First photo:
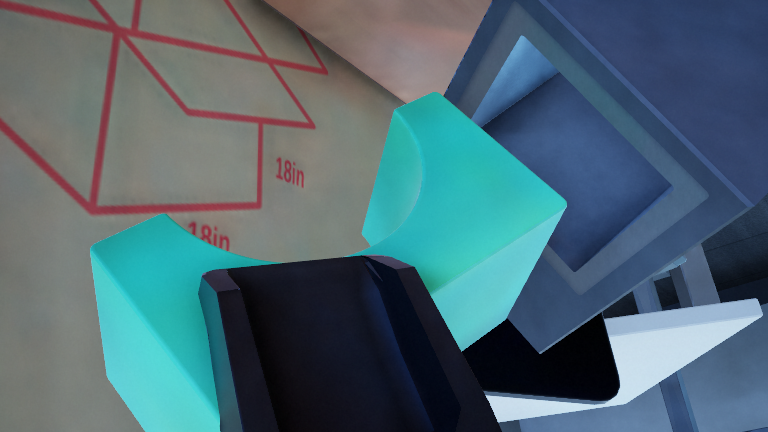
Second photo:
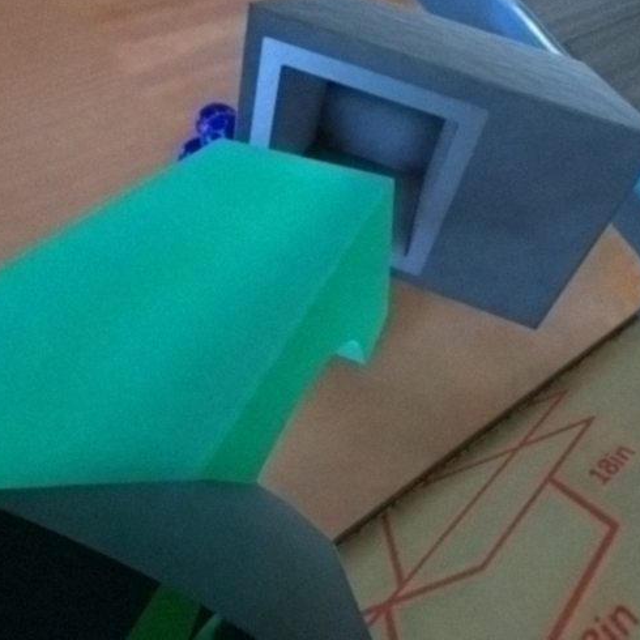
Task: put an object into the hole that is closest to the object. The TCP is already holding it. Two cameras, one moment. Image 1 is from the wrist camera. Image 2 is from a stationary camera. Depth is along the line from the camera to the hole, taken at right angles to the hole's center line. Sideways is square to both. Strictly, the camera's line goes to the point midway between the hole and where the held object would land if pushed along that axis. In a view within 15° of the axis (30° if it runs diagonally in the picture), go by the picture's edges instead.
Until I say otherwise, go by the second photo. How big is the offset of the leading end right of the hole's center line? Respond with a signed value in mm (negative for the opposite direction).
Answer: -0.9
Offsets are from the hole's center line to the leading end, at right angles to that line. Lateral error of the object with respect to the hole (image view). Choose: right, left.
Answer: Left
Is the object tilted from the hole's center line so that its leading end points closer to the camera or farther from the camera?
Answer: Closer
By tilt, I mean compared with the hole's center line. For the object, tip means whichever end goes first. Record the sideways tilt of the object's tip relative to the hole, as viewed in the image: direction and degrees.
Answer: Right, 7°
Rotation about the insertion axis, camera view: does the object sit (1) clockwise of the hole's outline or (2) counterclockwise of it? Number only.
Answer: 2
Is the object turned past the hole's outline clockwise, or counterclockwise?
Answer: counterclockwise
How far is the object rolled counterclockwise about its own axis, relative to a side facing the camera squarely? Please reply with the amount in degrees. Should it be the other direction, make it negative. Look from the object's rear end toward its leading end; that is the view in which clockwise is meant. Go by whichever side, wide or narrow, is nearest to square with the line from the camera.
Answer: 33
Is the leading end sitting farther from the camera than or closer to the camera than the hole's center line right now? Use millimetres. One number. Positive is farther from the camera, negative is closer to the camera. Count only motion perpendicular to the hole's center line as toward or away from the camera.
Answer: 2.2
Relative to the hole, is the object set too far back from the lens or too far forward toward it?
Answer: Too far back from the lens, 2.2 mm.
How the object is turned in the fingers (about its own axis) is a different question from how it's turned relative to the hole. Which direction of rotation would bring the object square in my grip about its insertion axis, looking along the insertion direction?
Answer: Clockwise
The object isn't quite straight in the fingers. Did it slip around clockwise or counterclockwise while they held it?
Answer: It slipped around counterclockwise, 8 degrees.
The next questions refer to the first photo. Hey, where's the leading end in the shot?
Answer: [473, 208]
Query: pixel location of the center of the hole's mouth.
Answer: [550, 164]
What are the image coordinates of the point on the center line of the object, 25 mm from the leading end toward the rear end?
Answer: [362, 273]
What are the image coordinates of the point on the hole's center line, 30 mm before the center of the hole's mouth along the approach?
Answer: [433, 255]
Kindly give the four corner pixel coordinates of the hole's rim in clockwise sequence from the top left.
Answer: [521, 33], [675, 188], [574, 273], [455, 145]
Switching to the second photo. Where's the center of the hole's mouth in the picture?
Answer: [348, 168]
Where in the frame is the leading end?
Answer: [307, 228]
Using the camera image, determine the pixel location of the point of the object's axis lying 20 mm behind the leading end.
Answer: [225, 324]
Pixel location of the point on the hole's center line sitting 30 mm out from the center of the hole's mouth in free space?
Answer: [289, 268]
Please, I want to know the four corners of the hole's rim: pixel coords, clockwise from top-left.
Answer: [281, 63], [460, 123], [406, 257], [259, 204]
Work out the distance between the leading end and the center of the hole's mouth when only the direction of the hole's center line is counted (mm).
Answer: 19.0
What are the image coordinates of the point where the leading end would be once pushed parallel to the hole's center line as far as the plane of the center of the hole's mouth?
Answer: [340, 173]
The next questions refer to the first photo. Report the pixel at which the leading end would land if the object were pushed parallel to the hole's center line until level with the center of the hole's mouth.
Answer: [546, 152]
